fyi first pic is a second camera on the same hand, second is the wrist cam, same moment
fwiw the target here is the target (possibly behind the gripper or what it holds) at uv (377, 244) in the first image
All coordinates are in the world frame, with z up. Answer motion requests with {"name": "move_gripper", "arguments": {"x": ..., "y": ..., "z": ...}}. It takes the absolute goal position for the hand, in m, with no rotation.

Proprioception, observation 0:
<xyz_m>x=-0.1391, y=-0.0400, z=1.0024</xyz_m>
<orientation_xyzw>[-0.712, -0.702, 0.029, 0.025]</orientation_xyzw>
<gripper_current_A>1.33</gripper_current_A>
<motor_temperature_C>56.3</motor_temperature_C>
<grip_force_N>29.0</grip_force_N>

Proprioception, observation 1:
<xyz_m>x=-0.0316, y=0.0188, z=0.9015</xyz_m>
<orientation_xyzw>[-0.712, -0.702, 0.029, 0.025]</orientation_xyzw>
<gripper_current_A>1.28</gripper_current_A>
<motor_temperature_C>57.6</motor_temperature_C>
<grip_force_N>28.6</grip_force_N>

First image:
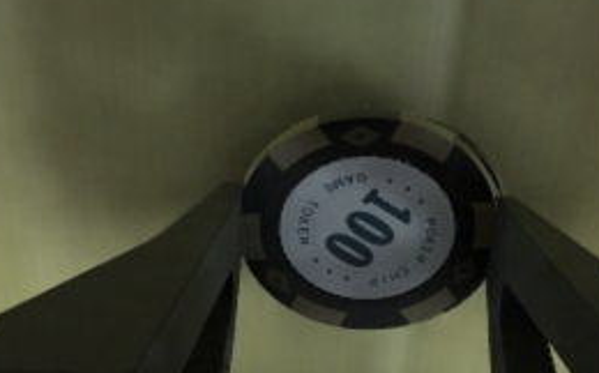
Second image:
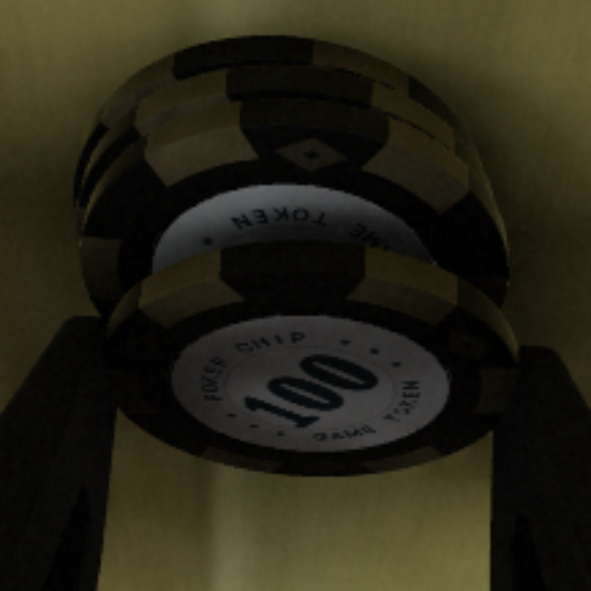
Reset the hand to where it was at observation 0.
{"name": "move_gripper", "arguments": {"x": -0.1391, "y": -0.0400, "z": 1.0024}}
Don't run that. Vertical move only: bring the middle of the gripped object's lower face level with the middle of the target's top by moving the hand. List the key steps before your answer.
Now at x=-0.0316, y=0.0188, z=0.9015
Move by x=0.0000, y=0.0000, z=-0.0029
x: -0.0316 + 0.0000 = -0.0316
y: 0.0188 + 0.0000 = 0.0188
z: 0.9015 - 0.0029 = 0.8986
Answer: {"name": "move_gripper", "arguments": {"x": -0.0316, "y": 0.0188, "z": 0.8986}}
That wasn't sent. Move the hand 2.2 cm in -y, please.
{"name": "move_gripper", "arguments": {"x": -0.0316, "y": -0.0032, "z": 0.9015}}
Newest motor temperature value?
57.6 C
